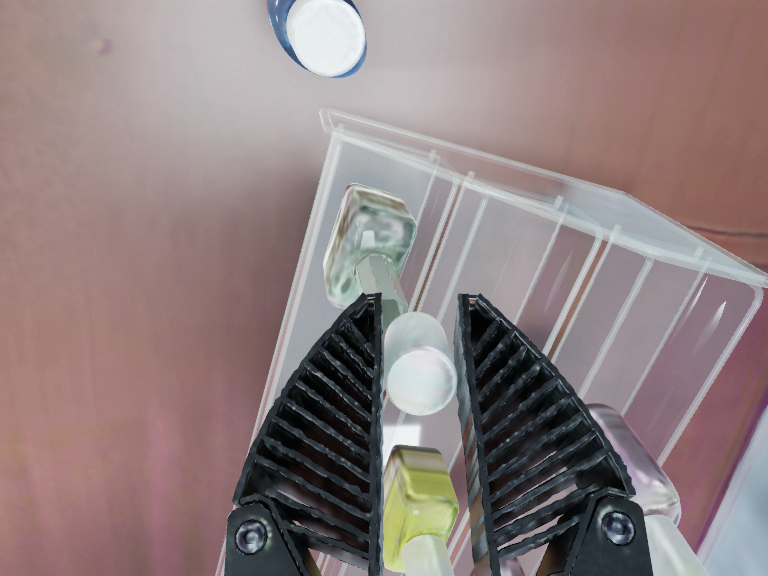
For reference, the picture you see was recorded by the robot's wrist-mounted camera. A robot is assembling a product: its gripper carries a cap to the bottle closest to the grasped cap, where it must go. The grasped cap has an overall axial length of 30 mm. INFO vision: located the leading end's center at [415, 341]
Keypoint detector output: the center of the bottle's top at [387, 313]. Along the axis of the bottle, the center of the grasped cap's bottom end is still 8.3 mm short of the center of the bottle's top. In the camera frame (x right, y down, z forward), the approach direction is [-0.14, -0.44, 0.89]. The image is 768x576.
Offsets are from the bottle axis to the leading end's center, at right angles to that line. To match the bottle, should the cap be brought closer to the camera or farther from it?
Closer
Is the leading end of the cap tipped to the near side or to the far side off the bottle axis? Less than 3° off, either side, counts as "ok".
Far side
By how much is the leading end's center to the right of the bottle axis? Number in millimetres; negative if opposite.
4.8
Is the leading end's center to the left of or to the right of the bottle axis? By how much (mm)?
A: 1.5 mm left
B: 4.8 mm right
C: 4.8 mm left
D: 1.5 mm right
B
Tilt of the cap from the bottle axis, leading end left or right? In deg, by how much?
4° right
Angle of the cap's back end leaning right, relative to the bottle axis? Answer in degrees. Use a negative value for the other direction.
-4
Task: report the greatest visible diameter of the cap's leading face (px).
62
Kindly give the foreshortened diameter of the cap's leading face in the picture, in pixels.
59
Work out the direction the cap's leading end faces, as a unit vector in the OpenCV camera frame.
[0.01, -0.21, 0.98]
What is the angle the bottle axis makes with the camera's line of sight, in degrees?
30
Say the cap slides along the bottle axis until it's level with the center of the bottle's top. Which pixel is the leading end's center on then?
[409, 325]
